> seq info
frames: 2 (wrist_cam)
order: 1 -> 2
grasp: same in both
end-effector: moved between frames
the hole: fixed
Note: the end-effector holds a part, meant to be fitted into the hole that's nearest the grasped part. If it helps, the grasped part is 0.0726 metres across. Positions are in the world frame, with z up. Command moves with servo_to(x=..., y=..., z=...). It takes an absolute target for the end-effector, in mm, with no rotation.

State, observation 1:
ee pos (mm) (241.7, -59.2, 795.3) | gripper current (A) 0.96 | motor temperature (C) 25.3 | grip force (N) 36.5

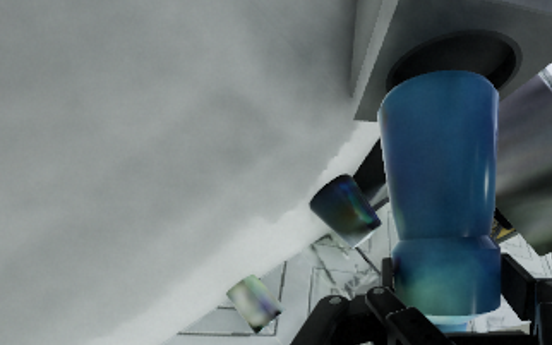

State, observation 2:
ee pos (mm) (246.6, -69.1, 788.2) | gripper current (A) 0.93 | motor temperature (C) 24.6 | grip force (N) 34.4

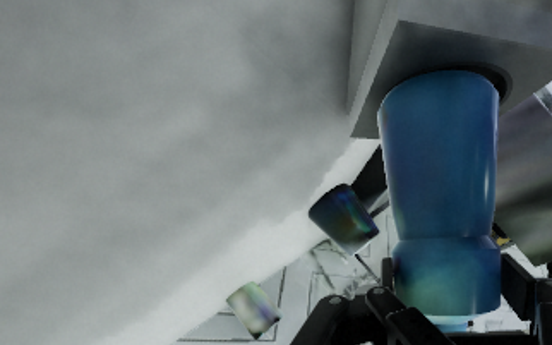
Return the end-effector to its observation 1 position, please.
servo_to(x=241.7, y=-59.2, z=795.3)
